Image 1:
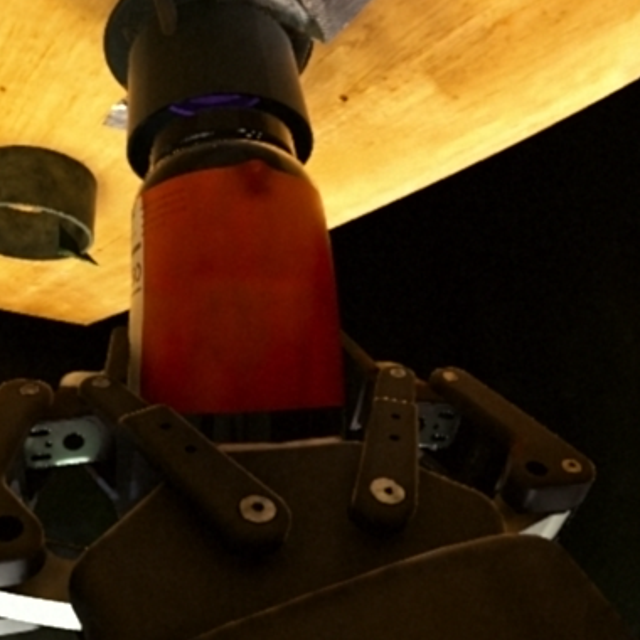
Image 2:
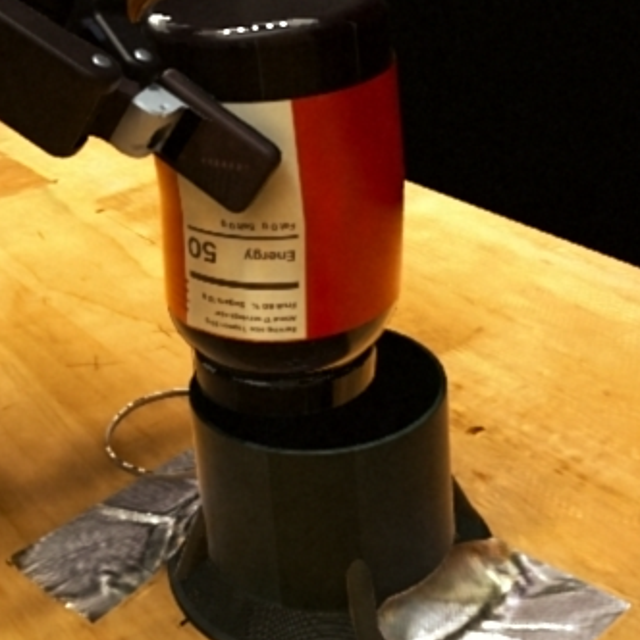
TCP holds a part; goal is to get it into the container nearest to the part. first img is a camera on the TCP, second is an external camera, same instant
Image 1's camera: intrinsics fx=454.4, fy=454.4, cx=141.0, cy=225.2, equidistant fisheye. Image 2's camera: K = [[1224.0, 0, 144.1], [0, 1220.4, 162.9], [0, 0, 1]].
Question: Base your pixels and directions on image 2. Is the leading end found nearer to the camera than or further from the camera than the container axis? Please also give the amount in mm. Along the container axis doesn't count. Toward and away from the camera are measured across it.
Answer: Further, 2.3 mm

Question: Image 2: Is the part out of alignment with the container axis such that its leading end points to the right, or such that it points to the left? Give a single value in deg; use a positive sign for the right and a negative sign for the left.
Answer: -1

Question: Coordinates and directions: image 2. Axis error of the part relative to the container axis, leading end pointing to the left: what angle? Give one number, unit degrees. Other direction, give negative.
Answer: 1

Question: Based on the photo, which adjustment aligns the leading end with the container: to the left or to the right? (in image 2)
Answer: Right

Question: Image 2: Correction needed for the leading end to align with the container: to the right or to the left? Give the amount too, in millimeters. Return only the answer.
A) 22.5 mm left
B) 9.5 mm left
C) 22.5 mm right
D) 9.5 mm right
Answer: D

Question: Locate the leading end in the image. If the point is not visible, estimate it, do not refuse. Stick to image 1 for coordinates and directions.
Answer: (221, 150)

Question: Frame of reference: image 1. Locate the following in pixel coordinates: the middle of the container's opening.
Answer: (220, 155)

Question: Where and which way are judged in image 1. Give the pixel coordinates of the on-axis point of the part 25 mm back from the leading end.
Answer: (226, 206)

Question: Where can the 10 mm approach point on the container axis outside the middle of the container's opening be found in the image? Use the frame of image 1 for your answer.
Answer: (222, 176)

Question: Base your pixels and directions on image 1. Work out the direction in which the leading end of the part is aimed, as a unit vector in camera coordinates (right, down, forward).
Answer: [0.02, -0.91, 0.41]

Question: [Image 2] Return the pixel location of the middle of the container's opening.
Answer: (315, 380)

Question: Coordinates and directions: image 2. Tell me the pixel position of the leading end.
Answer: (283, 367)

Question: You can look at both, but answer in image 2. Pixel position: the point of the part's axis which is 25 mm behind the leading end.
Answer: (278, 296)

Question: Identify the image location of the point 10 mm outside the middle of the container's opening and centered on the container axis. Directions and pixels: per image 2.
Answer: (313, 351)

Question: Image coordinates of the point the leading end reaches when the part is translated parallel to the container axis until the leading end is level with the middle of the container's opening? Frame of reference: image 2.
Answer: (284, 378)

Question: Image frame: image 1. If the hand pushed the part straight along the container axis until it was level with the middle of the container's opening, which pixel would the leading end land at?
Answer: (221, 142)

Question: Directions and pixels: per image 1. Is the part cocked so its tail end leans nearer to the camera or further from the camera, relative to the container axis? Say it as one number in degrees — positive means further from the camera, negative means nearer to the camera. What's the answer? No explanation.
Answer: 1
